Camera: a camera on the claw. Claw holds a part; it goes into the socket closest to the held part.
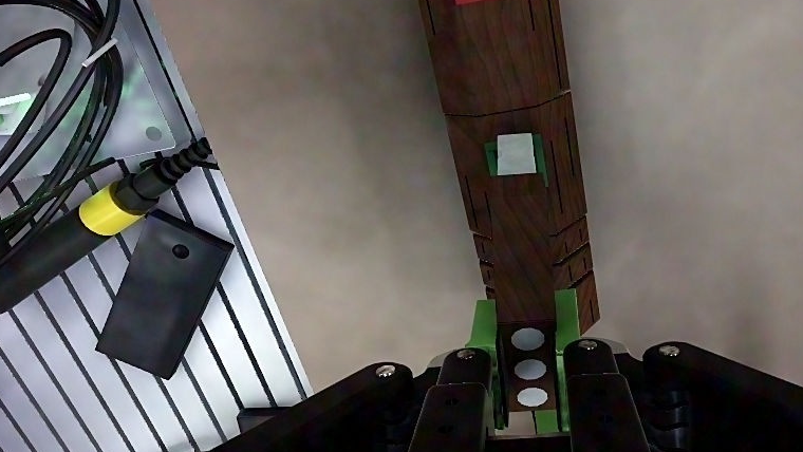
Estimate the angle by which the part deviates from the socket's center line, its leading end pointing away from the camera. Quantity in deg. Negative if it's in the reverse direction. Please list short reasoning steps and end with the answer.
If it were straight, the part would be seen about 16° from end-on
It's seen about 29° from end-on
Its rear end leans 29 - 16 = 13° farther from the camera, so its leading end points closer to the camera
Answer: -13
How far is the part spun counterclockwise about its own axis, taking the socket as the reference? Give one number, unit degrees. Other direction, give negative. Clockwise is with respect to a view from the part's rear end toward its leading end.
-6
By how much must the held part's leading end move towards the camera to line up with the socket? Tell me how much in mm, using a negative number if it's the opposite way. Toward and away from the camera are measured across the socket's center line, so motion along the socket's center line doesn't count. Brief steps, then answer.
Leading end at (515, 144), socket at (516, 165)
Gap along the axis ≈ 3.8 mm
Pushed straight in, it lands at (515, 141)
Its miss has a component of 23.8 px closer to the camera
Scale that way ≈ 2.58 px/mm
Offset = 23.8 / 2.58 = 9.2 mm
Answer: -9.2
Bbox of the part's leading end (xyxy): [500, 131, 529, 157]
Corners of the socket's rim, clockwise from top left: (494, 150), (532, 144), (538, 179), (501, 185)
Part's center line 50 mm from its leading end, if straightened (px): (519, 195)
